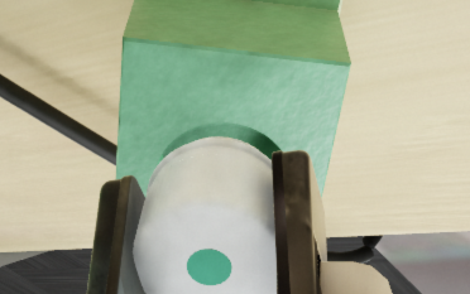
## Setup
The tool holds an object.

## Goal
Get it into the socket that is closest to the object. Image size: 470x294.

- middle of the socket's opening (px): (223, 182)
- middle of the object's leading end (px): (220, 187)
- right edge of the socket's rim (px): (291, 185)
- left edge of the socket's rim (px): (155, 179)
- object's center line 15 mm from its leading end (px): (215, 226)
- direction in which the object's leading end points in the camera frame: [0.07, -0.51, 0.86]
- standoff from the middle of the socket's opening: 19.9 mm
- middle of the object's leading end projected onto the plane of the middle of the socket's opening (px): (222, 141)
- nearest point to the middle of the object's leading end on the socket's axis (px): (221, 230)

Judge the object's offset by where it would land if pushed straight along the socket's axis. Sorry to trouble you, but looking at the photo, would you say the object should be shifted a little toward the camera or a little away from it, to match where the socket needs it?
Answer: away

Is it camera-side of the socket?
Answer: Yes.

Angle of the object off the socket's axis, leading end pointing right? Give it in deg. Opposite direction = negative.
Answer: 3

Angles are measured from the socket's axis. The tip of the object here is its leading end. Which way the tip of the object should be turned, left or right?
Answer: It should be turned to the left.
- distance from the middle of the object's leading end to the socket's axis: 11.7 mm
